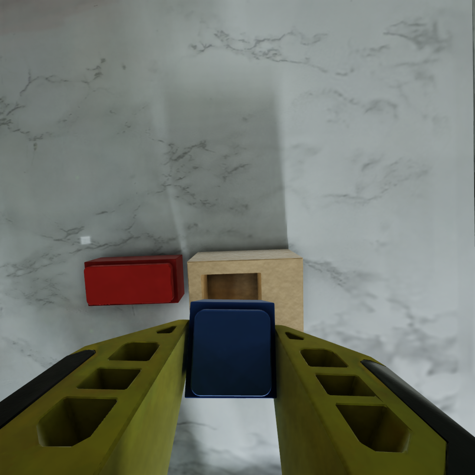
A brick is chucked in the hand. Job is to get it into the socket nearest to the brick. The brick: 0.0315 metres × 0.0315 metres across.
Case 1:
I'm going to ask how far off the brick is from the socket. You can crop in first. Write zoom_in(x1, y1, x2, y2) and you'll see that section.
zoom_in(90, 200, 330, 440)
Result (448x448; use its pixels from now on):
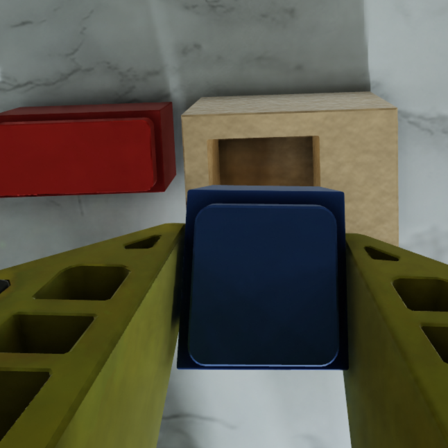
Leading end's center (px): [264, 244]
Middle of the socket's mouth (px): [265, 192]
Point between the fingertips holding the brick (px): [263, 237]
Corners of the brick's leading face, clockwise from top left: [211, 184], [320, 186], [321, 306], [205, 305]
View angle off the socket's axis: 21.3 degrees
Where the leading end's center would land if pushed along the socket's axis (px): [266, 212]
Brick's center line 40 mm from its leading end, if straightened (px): [260, 352]
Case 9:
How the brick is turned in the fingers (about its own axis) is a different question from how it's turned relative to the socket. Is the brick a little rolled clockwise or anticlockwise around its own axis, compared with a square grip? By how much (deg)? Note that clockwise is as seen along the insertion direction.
Anticlockwise, 1.2 degrees
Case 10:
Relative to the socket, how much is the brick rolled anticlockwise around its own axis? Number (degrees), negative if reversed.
-3.0
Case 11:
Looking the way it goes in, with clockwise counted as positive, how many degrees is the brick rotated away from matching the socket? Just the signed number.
+3.0
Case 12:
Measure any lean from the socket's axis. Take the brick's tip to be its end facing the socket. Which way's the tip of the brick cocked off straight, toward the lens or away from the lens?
Away
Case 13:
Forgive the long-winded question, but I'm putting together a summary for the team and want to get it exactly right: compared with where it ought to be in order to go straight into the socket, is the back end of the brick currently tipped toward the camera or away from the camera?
Toward
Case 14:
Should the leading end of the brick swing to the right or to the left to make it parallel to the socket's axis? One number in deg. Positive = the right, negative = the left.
0.2
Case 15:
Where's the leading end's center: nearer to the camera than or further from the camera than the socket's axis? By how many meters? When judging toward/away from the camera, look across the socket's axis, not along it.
Further, 0.007 m
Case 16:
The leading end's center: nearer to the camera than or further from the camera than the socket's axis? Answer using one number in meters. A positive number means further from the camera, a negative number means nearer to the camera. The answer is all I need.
0.007
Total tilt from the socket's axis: 19.0 degrees
